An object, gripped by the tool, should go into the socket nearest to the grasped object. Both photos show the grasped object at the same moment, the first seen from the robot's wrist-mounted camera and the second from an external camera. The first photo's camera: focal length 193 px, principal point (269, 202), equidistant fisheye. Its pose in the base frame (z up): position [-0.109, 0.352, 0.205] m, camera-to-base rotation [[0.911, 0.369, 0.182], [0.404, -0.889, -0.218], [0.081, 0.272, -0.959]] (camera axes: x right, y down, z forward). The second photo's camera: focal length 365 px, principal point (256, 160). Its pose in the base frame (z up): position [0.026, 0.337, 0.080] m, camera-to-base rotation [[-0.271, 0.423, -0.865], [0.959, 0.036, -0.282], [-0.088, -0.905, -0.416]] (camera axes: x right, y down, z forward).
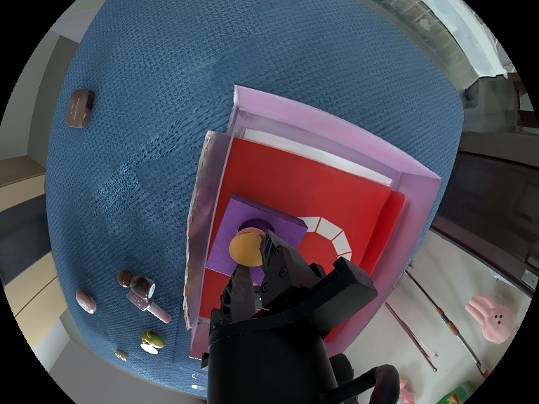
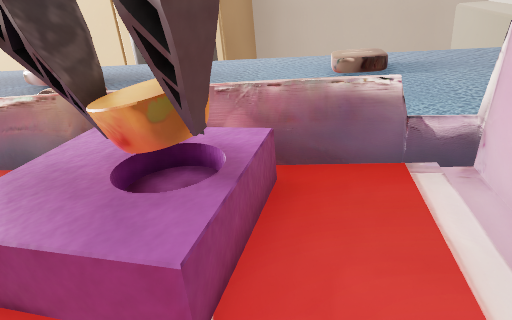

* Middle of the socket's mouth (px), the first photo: (256, 236)
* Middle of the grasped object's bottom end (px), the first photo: (251, 240)
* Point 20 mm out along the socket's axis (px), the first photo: (256, 245)
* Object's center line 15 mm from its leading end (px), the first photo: (251, 249)
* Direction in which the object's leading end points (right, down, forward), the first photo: [-0.04, -0.41, 0.91]
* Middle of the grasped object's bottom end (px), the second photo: (165, 134)
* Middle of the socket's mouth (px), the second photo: (169, 164)
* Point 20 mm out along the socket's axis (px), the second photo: (157, 108)
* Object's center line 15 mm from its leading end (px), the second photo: (149, 92)
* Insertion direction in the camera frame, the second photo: [0.09, 0.91, 0.42]
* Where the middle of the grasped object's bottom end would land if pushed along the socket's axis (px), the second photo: (170, 159)
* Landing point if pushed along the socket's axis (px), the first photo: (251, 236)
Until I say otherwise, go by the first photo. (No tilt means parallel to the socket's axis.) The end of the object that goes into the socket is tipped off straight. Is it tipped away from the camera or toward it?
toward
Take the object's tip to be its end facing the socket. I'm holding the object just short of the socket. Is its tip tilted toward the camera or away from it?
Toward the camera.
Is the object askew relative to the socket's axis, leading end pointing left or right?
Right
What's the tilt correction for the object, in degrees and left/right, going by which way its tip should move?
2° left
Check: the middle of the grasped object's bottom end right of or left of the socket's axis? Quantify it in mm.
Left, 4.4 mm
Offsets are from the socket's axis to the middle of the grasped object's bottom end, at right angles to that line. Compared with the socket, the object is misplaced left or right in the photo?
Left
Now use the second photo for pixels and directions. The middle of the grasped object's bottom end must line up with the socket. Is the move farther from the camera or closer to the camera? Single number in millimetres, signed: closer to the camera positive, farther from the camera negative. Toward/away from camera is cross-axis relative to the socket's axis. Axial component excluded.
4.3
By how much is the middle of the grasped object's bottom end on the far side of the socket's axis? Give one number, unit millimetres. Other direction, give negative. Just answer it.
4.3
